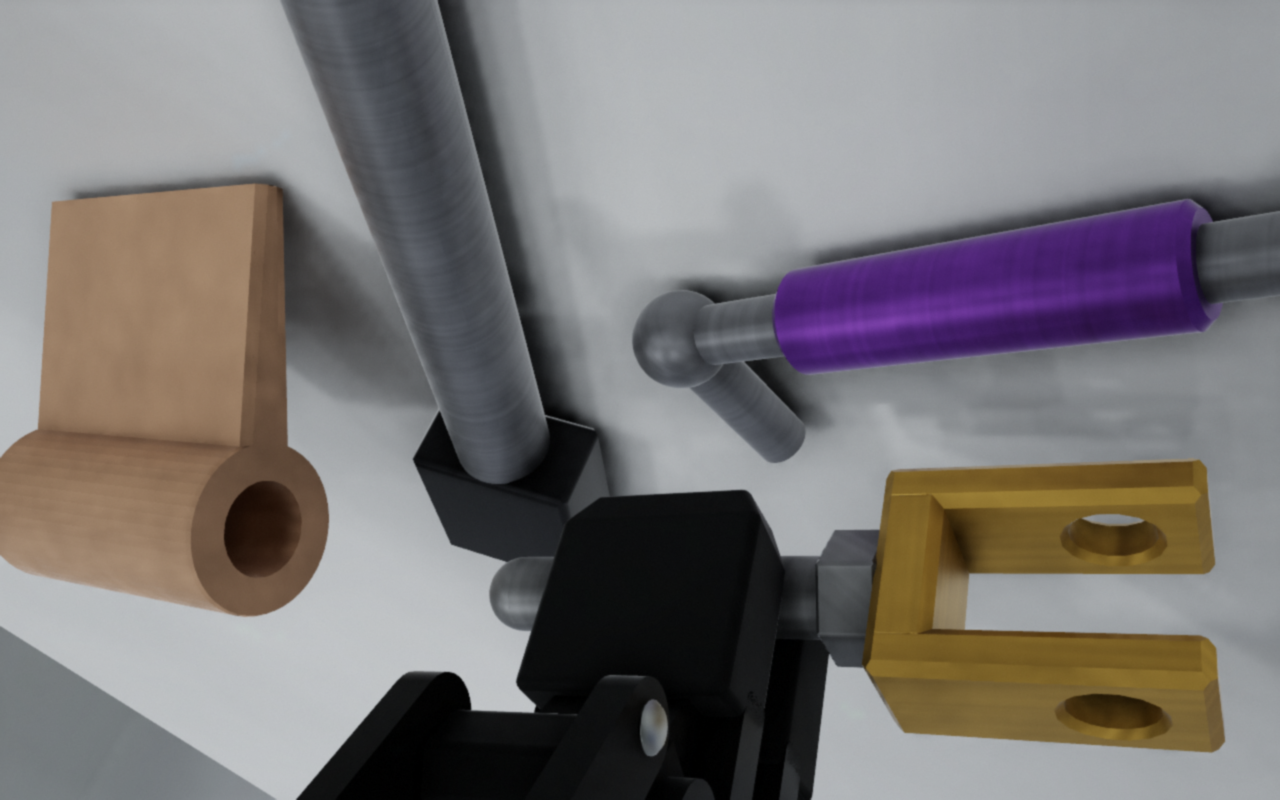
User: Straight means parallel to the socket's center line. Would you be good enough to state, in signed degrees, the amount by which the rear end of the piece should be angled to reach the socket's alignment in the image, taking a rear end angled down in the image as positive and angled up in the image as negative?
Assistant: +7°
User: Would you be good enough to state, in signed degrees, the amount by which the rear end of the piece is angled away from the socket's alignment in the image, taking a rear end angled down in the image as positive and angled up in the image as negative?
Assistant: -7°
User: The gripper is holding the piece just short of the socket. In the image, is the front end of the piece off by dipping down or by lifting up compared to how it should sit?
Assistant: down
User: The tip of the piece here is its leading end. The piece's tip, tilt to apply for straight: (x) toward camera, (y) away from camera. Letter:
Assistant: y
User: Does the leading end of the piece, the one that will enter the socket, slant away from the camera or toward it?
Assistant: toward
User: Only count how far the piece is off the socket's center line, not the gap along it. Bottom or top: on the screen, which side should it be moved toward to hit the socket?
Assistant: top
